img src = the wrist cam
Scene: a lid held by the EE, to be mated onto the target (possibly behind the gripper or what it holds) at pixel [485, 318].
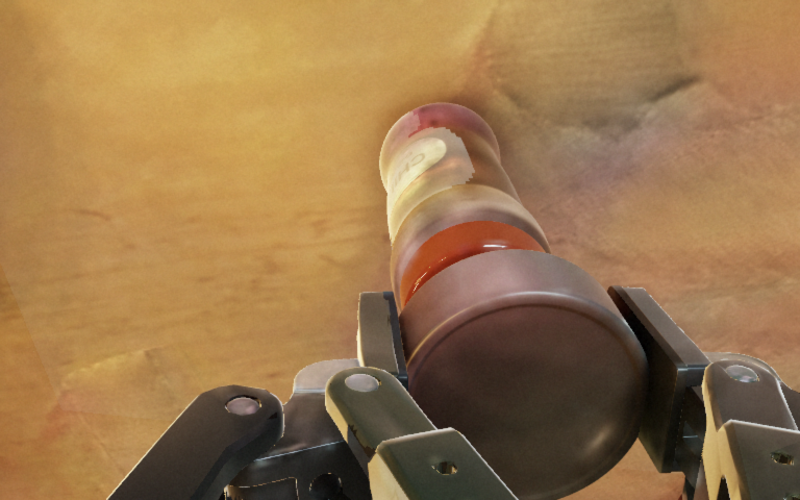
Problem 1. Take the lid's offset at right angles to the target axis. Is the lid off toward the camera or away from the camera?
toward the camera
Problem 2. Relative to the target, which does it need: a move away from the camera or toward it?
away
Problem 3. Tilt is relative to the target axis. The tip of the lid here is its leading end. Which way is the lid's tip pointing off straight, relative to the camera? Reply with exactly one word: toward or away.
away
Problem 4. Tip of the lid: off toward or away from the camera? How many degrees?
Away, 4°
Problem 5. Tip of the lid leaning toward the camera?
No
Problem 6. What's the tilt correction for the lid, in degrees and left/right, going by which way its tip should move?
2° right
